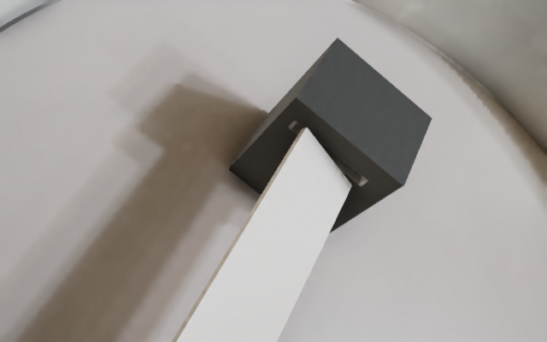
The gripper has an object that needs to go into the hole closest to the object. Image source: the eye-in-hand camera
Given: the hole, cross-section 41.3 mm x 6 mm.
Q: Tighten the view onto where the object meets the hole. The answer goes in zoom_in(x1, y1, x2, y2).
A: zoom_in(130, 20, 420, 310)
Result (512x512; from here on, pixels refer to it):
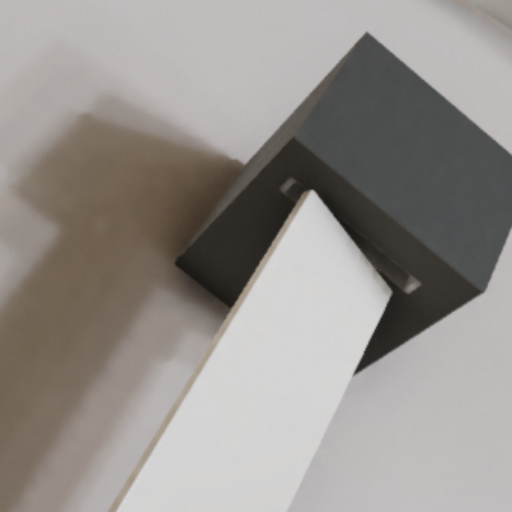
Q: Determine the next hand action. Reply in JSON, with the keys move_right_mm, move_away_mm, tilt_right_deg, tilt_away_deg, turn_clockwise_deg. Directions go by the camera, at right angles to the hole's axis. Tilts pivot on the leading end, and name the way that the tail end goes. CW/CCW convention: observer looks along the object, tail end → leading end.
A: {"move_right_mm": -0.6, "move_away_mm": -0.7, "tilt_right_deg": -1, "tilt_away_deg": -2, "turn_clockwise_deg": -19}
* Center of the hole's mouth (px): x=350, y=236
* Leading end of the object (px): x=350, y=241
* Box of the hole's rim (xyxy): [284, 181, 416, 289]
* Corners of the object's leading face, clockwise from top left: x=305, y=189, x=314, y=187, x=393, y=290, x=384, y=292
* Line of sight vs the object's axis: 48.6°
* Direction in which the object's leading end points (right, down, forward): [0.42, -0.68, 0.61]
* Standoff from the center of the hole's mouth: 0.9 mm
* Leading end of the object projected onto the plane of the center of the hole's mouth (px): x=351, y=239
